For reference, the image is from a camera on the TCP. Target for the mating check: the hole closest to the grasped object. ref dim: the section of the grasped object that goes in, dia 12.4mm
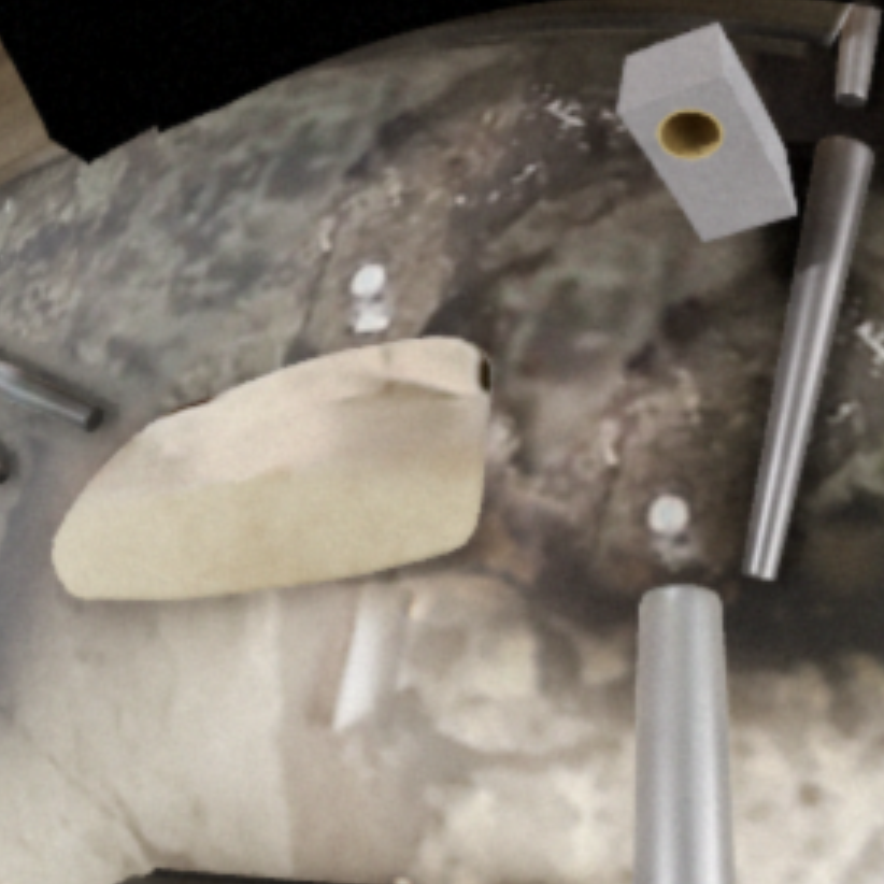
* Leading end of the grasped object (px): (680,597)
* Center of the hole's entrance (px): (690,134)
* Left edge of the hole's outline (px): (660,134)
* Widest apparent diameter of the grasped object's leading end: 82 px
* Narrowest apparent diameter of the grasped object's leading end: 31 px
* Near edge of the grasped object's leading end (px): (679,581)
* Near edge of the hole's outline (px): (690,111)
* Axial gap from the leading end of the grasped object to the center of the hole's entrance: 0.1423 m
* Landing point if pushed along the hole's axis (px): (683,104)
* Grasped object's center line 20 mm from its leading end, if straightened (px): (679,745)
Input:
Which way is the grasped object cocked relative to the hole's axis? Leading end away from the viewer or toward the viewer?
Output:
Toward
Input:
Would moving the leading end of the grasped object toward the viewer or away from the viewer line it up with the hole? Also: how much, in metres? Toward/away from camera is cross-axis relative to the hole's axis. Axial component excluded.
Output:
Away, 0.0093 m
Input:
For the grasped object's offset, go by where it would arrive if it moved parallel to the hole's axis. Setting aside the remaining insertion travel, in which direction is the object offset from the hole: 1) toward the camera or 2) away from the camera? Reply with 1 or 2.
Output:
1
